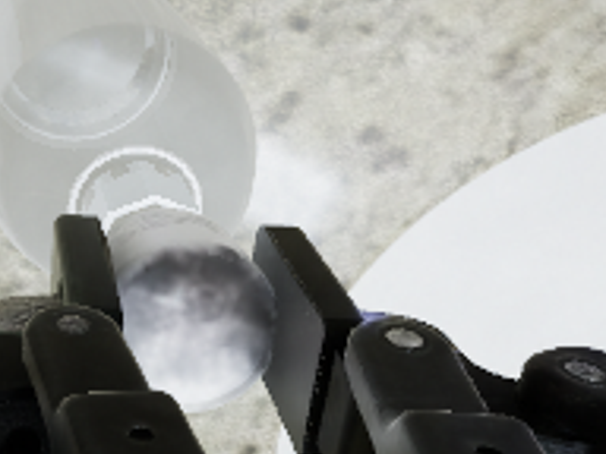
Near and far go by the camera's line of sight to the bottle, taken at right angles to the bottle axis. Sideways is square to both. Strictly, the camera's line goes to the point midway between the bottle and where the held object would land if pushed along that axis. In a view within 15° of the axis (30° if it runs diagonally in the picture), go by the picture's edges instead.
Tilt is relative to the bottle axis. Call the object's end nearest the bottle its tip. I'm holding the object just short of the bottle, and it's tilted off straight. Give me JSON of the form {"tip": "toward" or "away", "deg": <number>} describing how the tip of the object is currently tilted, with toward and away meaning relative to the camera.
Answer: {"tip": "away", "deg": 8}

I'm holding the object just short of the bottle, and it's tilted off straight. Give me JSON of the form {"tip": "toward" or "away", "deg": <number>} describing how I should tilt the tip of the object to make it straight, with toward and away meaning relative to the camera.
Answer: {"tip": "toward", "deg": 8}
